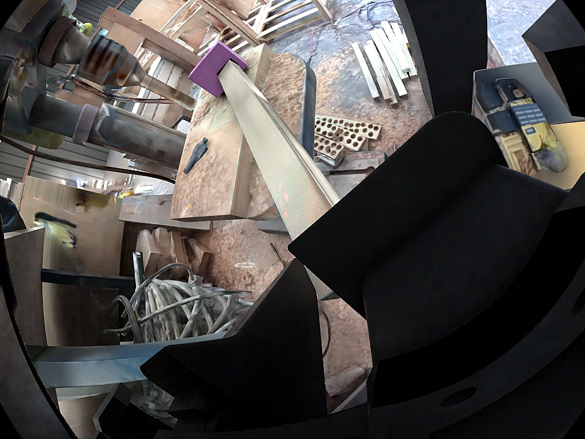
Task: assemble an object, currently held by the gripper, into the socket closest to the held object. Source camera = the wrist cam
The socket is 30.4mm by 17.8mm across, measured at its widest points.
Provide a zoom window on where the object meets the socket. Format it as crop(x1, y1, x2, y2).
crop(160, 10, 260, 110)
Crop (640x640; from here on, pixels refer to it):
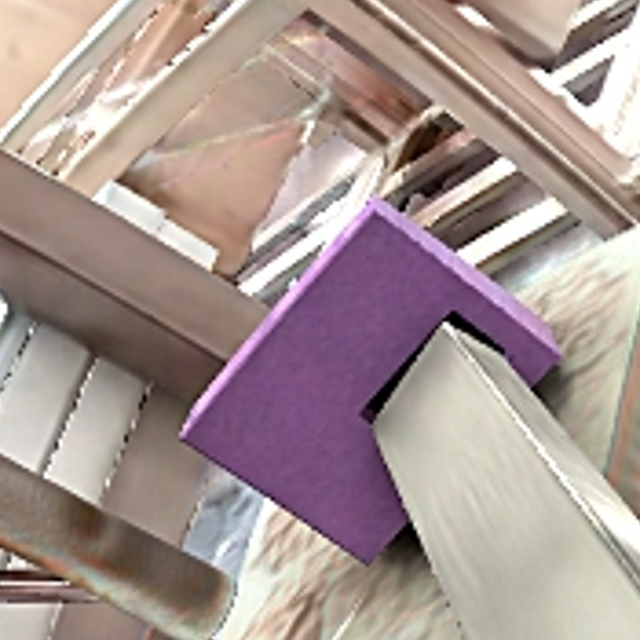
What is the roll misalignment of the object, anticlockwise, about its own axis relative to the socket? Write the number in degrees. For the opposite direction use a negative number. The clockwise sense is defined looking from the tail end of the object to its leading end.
7
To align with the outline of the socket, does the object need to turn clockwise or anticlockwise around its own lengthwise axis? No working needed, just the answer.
clockwise
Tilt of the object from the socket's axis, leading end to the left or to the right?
left
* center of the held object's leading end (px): [434, 390]
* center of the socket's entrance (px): [436, 385]
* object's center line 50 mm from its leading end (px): [475, 454]
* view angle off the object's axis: 17°
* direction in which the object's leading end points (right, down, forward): [-0.37, -0.74, 0.56]
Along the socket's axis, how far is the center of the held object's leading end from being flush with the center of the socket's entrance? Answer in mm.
Hard to tell from nearly end-on: roughly 0 to 8 mm. A side view would help.
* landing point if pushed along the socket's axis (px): [434, 386]
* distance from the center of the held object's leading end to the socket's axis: 0 mm
